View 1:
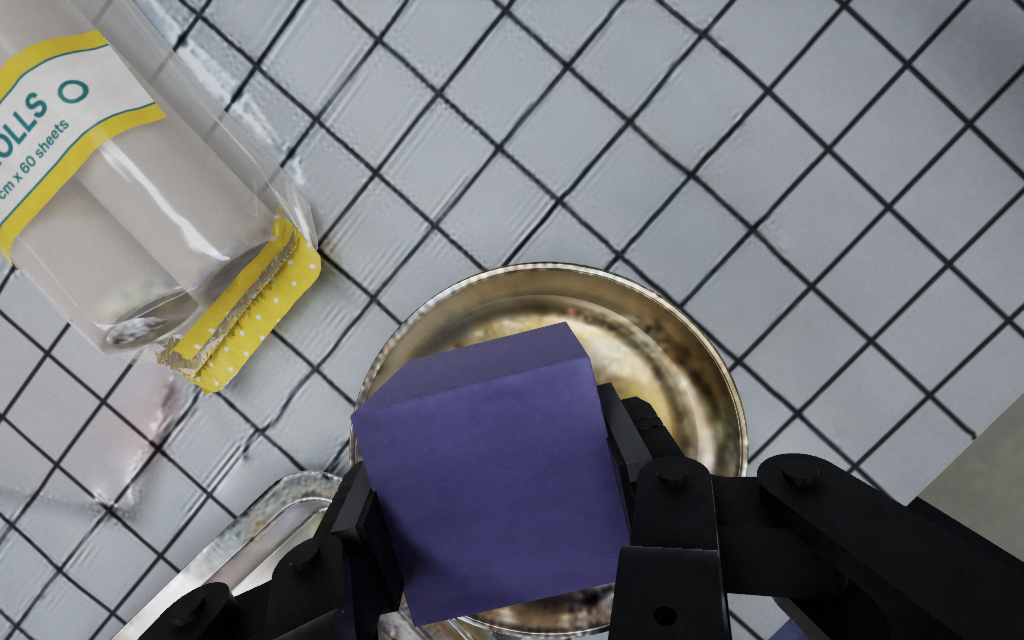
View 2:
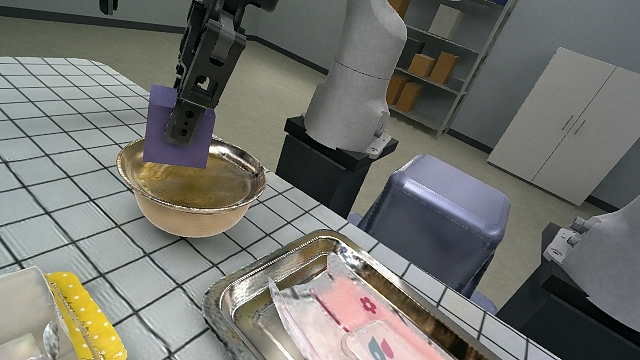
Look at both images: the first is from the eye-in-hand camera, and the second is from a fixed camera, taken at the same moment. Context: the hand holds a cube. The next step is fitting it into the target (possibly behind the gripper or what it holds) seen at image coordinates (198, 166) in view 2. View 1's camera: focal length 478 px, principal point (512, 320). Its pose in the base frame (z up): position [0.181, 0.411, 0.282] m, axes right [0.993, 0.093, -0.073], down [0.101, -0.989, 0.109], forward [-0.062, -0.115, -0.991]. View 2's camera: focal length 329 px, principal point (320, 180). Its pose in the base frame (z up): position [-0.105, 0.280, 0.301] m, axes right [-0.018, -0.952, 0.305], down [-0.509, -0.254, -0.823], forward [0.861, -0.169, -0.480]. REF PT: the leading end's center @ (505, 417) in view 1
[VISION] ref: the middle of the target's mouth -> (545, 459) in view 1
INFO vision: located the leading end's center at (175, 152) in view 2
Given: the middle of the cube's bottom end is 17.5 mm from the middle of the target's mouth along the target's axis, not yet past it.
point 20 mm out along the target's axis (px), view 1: (544, 484)
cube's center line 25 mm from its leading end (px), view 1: (503, 448)
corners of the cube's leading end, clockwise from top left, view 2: (145, 135), (201, 143), (205, 169), (142, 161)
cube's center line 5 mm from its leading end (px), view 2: (175, 147)
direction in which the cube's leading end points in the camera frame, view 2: [-0.33, 0.85, 0.42]
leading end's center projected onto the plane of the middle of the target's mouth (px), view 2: (173, 167)
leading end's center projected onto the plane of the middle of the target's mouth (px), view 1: (509, 401)
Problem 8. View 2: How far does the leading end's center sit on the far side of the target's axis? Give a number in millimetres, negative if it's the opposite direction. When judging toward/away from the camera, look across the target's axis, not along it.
-9
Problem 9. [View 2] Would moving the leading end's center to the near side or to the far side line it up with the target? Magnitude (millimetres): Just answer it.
9 mm to the far side
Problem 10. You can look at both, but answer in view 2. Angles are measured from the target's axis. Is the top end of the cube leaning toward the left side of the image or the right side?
Right side
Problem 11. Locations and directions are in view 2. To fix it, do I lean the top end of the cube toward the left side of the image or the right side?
Left side
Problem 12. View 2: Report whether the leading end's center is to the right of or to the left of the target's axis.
left
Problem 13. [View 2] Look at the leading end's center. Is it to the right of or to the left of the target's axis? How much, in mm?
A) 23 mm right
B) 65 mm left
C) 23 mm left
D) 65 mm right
C
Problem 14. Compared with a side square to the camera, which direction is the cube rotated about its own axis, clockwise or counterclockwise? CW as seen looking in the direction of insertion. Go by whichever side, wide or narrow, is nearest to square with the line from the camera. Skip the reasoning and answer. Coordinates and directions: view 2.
counterclockwise
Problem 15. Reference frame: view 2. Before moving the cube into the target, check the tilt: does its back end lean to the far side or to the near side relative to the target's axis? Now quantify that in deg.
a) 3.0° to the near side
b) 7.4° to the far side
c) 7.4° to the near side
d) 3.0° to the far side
d
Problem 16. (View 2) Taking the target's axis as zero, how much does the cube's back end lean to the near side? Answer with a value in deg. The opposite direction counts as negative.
-3.0
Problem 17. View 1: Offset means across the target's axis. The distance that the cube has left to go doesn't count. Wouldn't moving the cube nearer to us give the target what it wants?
No
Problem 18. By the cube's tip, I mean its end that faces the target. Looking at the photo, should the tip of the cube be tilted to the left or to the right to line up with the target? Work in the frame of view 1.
To the right.
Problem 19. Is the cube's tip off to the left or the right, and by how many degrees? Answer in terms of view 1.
The left, 3.5°
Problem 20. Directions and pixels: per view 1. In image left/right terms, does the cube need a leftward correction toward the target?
No
